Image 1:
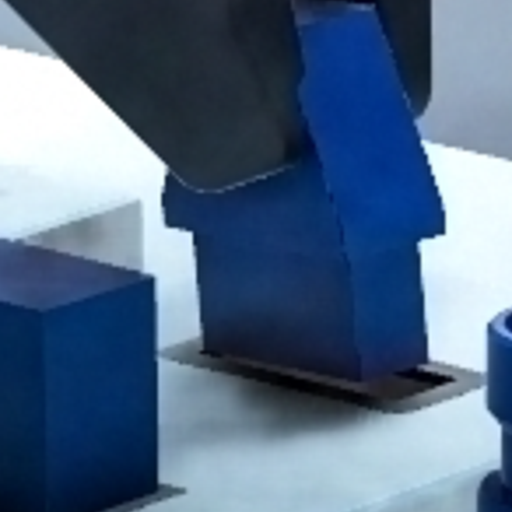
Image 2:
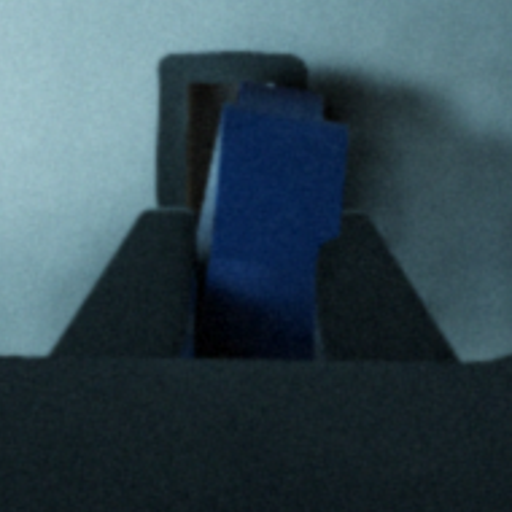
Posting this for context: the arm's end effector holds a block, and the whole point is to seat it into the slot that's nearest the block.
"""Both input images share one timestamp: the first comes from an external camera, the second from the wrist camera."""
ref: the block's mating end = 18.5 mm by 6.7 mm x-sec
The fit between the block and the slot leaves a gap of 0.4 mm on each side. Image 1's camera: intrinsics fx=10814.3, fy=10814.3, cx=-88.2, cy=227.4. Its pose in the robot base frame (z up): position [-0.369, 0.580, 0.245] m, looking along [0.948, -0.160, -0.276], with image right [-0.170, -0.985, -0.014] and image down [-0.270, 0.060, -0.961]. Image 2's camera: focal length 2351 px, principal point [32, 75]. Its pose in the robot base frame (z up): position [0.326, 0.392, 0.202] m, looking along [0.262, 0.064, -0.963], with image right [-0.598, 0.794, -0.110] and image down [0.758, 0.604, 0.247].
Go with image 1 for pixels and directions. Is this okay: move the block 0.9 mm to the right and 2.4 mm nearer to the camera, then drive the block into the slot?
No. That move goes the wrong way. Tilt the block's rear end 5° to the right and 3° nearer to the camera, pivoting on its leading end. Twist it 11° anticlockwise, as seen from its rear end. Move the block 0.9 mm to the right and 2.4 mm further from the camera. Then guide it straight in.
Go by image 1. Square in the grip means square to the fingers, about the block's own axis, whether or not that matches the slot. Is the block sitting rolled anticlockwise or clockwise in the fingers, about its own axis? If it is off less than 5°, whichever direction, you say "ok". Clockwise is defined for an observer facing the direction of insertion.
clockwise
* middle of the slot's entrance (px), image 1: [327, 365]
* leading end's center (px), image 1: [315, 357]
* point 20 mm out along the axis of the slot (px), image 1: [326, 103]
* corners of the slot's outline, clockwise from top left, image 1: [194, 352], [259, 330], [462, 379], [396, 401]
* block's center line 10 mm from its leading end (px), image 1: [303, 224]
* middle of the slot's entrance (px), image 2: [230, 195]
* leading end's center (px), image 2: [259, 190]
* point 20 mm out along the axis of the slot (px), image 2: [223, 274]
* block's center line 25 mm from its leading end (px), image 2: [259, 324]
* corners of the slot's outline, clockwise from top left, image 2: [186, 81], [277, 82], [274, 307], [185, 305]
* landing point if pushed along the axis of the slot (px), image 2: [259, 185]
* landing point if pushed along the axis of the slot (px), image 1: [315, 375]
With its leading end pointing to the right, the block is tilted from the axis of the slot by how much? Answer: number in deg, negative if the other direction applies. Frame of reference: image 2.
-1
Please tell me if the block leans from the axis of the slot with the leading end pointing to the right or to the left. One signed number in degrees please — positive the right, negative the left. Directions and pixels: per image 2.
-1
